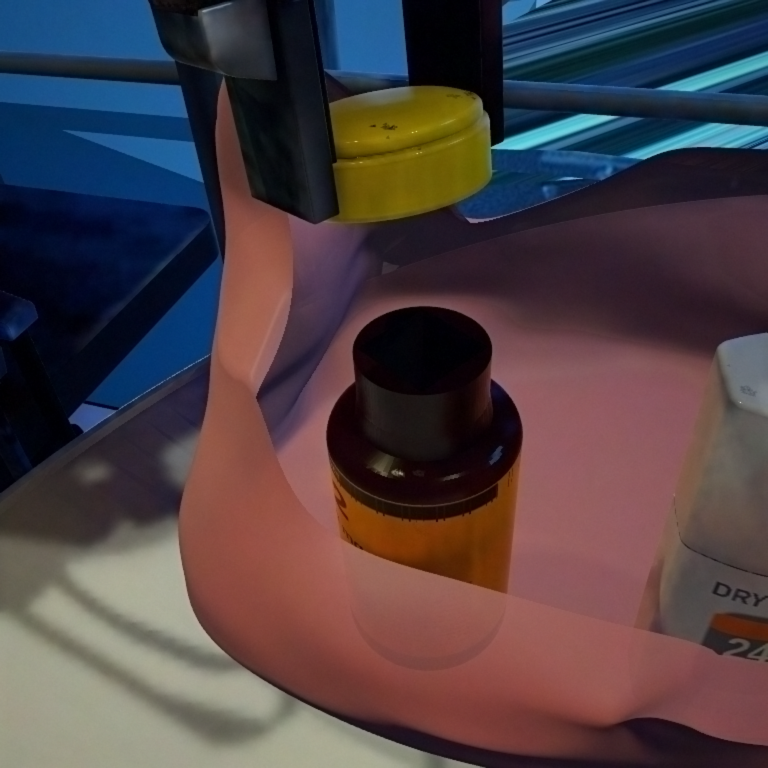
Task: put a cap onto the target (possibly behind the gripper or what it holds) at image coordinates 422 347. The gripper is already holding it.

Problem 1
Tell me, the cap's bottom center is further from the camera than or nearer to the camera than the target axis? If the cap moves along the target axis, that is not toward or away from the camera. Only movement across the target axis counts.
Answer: Further
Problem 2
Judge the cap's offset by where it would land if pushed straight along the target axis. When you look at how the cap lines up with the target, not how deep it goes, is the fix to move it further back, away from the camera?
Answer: No
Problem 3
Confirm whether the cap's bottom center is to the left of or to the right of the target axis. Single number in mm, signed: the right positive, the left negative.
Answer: -5
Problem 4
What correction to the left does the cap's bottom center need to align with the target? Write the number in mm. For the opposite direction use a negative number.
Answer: -5
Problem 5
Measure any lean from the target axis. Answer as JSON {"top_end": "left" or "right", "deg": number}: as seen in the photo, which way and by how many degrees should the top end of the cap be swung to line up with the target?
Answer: {"top_end": "right", "deg": 7}
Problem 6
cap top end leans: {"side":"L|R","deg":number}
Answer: {"side":"L","deg":7}
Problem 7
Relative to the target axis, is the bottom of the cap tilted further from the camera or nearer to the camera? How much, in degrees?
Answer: 11° nearer
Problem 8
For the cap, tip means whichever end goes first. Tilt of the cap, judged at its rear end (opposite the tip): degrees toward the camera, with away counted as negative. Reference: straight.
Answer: -11°
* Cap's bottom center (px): (392, 186)
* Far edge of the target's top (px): (419, 305)
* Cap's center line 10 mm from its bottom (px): (384, 136)
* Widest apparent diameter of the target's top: 140 px
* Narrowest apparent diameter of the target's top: 89 px
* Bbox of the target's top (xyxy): [352, 306, 492, 395]
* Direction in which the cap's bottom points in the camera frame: [0.16, 0.85, 0.50]
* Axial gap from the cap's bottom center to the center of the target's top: 37 mm
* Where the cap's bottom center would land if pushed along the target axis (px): (399, 330)
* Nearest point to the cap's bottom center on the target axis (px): (418, 201)
